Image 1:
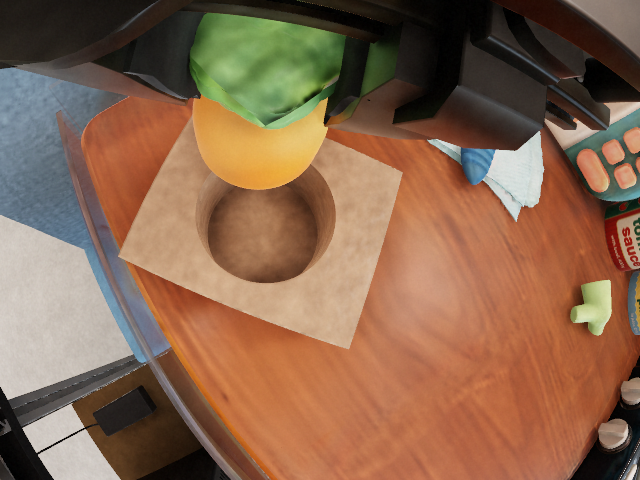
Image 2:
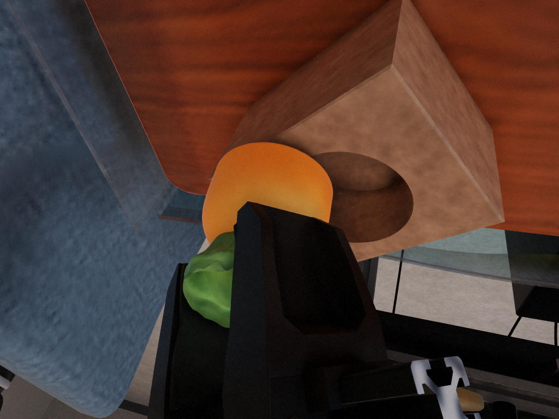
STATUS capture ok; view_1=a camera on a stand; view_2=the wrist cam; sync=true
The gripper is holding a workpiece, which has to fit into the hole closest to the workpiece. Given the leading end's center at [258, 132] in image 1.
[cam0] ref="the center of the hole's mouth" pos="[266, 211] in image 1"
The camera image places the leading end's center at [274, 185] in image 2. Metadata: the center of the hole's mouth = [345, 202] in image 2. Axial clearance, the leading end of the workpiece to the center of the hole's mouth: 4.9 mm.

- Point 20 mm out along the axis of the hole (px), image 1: [270, 185]
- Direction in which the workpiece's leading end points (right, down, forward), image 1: [-0.24, 0.12, 0.96]
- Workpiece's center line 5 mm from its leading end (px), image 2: [271, 197]
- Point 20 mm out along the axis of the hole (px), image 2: [334, 251]
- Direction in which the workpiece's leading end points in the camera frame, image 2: [0.18, -0.75, 0.64]
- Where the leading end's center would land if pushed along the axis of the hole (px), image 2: [278, 174]
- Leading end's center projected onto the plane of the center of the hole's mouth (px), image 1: [257, 140]
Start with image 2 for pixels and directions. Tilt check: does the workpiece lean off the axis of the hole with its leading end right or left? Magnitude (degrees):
5° left
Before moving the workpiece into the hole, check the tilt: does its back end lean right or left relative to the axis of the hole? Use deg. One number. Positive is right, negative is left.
5
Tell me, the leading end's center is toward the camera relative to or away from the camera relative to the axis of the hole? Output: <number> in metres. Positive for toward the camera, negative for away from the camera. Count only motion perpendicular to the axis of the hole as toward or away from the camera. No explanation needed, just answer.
0.0034
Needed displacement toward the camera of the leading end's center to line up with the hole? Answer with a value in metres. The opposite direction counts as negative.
-0.0034
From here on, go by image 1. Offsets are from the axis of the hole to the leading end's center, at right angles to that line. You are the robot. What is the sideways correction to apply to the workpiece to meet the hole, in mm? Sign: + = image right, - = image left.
+4.7 mm
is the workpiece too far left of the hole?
yes
